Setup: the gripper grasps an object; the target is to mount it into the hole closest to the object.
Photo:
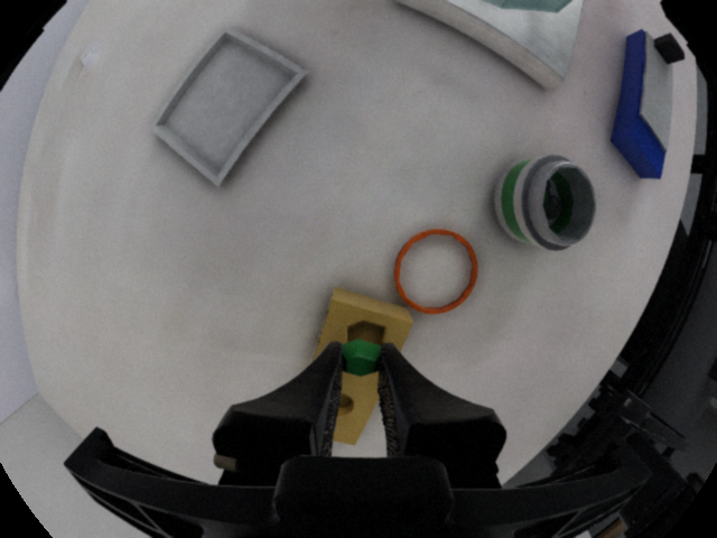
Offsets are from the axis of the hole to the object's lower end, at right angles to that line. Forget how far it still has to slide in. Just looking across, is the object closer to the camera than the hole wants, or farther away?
closer

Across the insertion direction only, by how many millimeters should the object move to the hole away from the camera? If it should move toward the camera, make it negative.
+5.8 mm

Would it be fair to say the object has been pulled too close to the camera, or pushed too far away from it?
pulled

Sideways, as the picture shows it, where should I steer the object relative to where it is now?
Further right
